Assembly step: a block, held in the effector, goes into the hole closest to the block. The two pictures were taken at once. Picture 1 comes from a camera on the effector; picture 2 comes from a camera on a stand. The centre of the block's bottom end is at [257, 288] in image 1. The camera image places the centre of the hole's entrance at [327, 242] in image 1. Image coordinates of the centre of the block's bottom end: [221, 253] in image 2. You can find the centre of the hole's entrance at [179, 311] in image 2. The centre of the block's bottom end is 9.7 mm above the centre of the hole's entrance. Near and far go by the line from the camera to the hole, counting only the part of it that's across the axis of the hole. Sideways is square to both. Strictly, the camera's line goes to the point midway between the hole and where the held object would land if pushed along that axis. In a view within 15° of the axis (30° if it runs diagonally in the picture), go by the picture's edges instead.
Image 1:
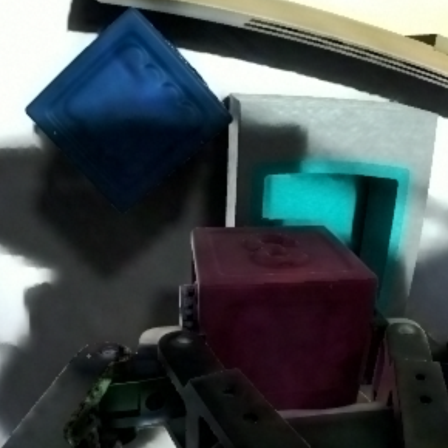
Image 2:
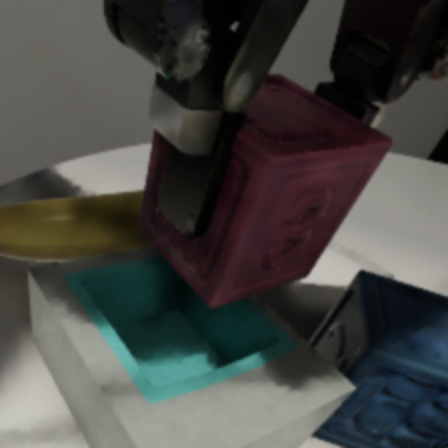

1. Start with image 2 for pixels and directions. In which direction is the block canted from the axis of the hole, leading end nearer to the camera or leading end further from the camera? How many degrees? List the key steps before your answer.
If it were straight, the block would be seen about 61° from end-on
It's seen about 57° from end-on
Its back end leans 61 - 57 = 4° nearer to the camera, so its leading end points further from the camera
Final answer: Further, 4°
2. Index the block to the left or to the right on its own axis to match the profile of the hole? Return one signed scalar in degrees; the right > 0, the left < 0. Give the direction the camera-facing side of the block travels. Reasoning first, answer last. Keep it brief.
Across its leading end, its midline runs from [186, 218] to [262, 294]
Matched to the hole, that would run from [187, 218] to [261, 294]
So it's rolled about 1° to the right
Final answer: -1
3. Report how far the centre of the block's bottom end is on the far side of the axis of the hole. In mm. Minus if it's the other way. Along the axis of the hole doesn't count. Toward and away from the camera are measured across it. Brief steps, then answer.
Image 2: leading end at [221, 253], hole at [179, 311]
Image 1: leading end at [257, 288], hole at [327, 242]
Let g be the gap along the axis, d the offset away from image 2's camera, and s the offset to the right in image 2
s ≈ 8.3 mm
In image 2 it looks 27.7 mm out along the axis: 0.79 g + 0.62 d - 0.02 s = 27.7
In image 1 it looks -33.3 mm across the axis (right is positive): -1.0 d - 0.06 s = -33.3
Solving: g = 9.5 mm, d = 32.8 mm
Final answer: 32.8
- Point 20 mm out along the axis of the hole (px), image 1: [341, 262]
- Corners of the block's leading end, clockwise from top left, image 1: [191, 226], [325, 224], [313, 341], [191, 347]
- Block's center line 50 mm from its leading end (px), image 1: [284, 355]
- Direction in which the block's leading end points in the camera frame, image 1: [-0.01, -0.29, 0.96]
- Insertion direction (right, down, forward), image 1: [0.03, -0.35, 0.94]
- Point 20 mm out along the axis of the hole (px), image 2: [193, 266]
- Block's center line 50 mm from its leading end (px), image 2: [273, 119]
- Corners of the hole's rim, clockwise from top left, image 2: [78, 280], [194, 256], [284, 343], [157, 391]
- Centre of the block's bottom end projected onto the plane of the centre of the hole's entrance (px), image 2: [214, 272]
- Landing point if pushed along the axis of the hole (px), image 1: [254, 278]
